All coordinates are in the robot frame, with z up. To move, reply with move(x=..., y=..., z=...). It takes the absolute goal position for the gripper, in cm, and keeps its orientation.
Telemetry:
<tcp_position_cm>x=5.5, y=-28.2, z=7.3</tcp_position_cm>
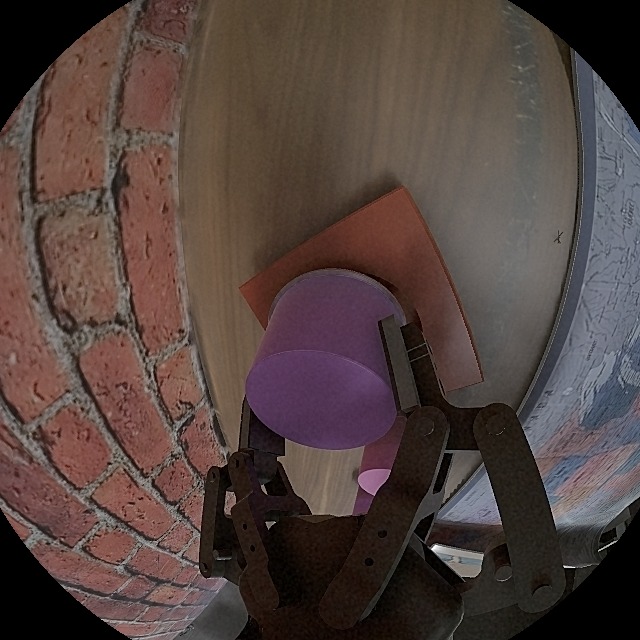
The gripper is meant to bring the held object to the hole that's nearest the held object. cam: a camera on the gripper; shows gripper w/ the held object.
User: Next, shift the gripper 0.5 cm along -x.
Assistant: move(x=5.0, y=-28.2, z=7.3)

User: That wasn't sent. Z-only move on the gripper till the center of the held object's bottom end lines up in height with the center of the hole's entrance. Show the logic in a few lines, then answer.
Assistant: Now at x=5.5, y=-28.2, z=7.3
Move by x=0.0, y=0.0, z=-1.3
x: 5.5 + 0.0 = 5.5
y: -28.2 + 0.0 = -28.2
z: 7.3 - 1.3 = 6.0
Answer: move(x=5.5, y=-28.2, z=6.0)
